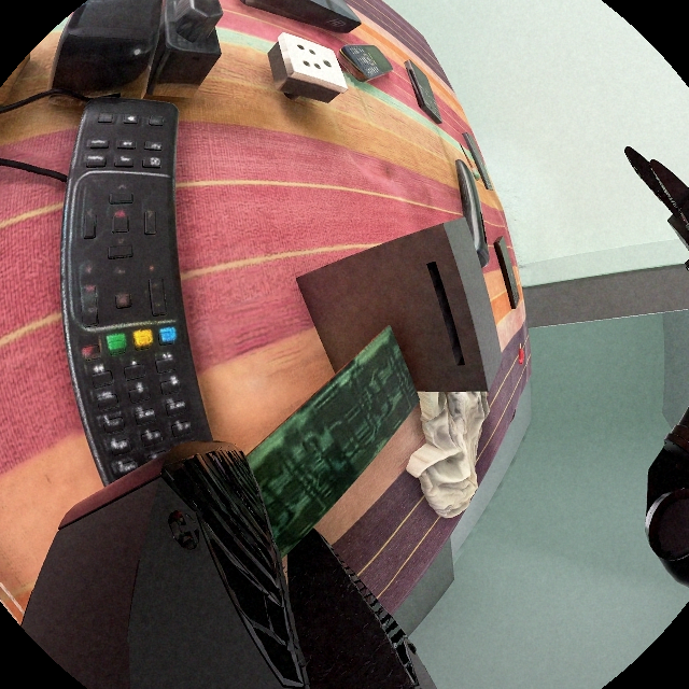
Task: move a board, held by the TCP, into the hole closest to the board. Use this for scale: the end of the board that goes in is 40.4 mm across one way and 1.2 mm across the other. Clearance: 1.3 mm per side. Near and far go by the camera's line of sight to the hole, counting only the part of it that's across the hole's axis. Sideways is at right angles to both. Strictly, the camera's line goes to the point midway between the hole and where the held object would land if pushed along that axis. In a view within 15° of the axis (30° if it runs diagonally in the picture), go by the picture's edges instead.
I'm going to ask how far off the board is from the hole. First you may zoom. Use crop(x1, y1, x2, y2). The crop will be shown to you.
crop(170, 180, 590, 600)
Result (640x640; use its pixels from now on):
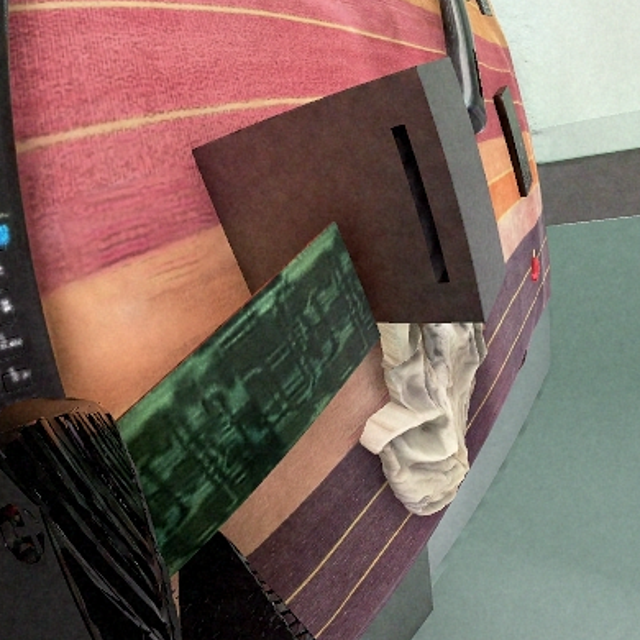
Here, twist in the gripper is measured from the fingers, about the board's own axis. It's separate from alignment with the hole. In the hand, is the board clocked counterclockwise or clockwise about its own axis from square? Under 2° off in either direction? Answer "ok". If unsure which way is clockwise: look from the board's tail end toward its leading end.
ok
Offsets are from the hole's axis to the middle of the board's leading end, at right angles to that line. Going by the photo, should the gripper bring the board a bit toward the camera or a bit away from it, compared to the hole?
A bit toward the camera, 28 mm.
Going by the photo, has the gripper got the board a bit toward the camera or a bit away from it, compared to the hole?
A bit away from the camera, 28 mm.
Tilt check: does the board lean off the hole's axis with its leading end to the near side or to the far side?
Near side
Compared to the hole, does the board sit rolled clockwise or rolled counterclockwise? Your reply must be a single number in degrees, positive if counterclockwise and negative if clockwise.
-2
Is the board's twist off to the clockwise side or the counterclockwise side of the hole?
clockwise
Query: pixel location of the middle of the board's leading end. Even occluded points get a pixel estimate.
(359, 282)
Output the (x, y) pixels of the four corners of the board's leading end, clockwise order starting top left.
(331, 220), (335, 220), (381, 336), (378, 335)
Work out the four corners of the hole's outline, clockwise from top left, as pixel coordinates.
(390, 127), (404, 123), (449, 282), (436, 283)
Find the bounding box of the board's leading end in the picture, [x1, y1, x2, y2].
[331, 220, 381, 336]
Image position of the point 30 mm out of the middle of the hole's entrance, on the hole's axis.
(372, 263)
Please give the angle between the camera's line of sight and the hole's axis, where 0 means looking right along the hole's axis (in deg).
30°
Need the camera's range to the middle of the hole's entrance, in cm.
11.5 cm
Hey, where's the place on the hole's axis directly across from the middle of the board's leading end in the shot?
(415, 216)
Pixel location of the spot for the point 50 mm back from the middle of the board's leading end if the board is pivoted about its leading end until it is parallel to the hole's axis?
(246, 397)
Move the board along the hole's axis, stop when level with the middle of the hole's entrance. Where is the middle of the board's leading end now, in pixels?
(367, 273)
